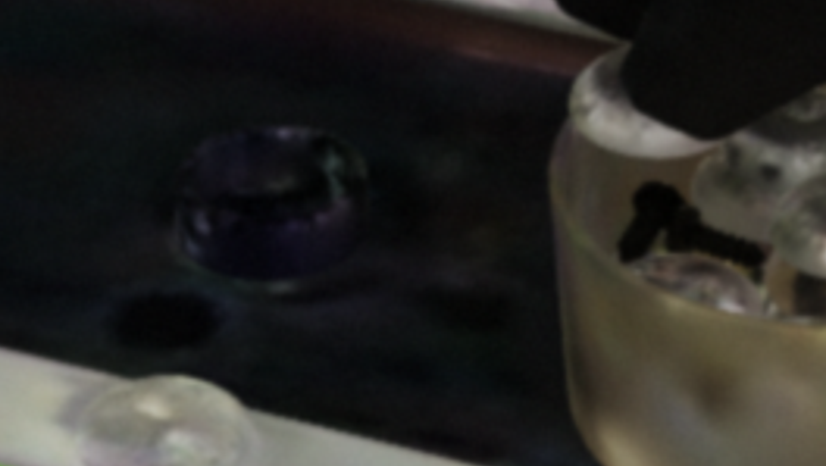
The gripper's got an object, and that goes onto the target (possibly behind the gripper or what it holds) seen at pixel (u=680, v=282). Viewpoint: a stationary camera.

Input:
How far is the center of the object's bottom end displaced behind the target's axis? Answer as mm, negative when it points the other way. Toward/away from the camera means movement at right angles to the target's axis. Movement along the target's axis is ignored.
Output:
0.2

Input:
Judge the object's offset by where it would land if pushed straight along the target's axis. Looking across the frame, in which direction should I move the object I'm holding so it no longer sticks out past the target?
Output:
To the right.

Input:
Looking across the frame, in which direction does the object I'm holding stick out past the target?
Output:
To the left.
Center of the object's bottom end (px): [658, 111]
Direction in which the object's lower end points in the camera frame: [0.00, 0.84, 0.54]
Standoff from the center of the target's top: 17.9 mm
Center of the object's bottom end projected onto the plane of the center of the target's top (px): [656, 280]
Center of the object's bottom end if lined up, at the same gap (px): [682, 113]
